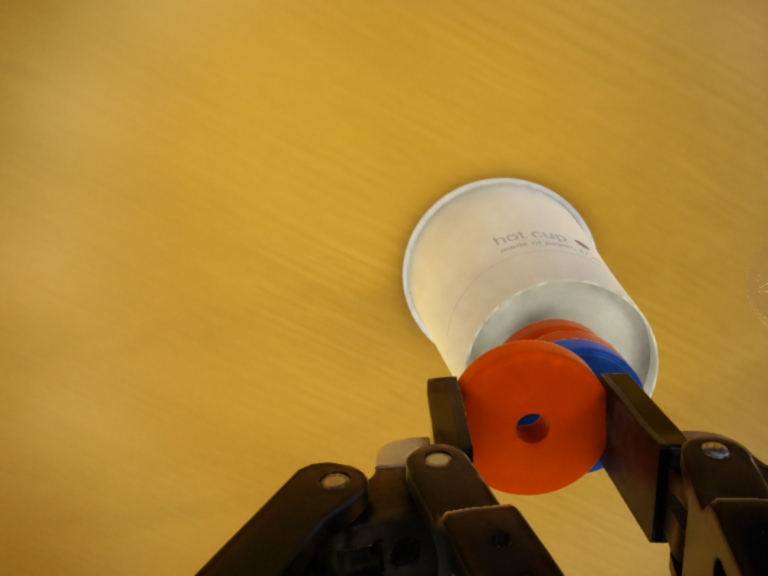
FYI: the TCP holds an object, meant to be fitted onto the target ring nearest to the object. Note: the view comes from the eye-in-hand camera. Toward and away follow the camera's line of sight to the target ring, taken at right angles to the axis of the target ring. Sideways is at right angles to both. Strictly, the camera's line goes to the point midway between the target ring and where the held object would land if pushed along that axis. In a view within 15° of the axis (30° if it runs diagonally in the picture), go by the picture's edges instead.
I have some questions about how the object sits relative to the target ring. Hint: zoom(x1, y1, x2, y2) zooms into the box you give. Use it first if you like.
zoom(340, 176, 740, 576)
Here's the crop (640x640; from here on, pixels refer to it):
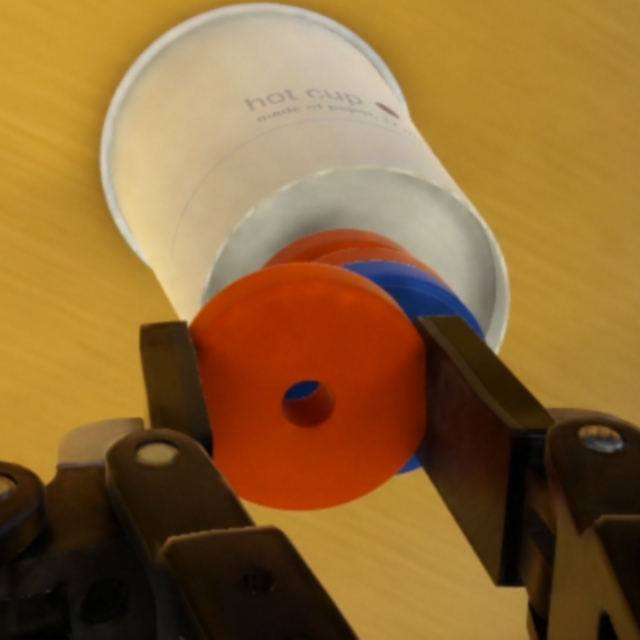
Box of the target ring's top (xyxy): [270, 280, 491, 481]
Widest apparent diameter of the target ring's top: 226 px
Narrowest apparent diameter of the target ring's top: 196 px
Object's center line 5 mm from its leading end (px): (301,388)
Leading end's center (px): (294,372)
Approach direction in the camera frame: [-0.01, -0.29, 0.96]
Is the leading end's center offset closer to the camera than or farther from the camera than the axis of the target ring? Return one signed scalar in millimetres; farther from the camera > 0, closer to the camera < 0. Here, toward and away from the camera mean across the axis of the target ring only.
-15.4
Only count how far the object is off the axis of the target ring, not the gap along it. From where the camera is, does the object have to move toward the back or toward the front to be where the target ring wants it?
back
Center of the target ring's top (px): (381,383)
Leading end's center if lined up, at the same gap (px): (402,419)
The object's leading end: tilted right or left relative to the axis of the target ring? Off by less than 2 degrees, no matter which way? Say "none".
none
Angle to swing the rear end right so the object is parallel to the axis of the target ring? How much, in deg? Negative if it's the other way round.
0.7
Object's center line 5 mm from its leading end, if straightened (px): (301,388)
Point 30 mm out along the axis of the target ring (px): (441,484)
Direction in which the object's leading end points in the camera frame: [0.00, -0.30, 0.96]
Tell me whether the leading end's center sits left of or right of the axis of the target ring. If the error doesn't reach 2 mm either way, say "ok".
Left
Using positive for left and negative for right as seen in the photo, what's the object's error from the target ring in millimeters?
+11.2 mm
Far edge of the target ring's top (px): (425,470)
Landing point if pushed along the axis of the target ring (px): (279,339)
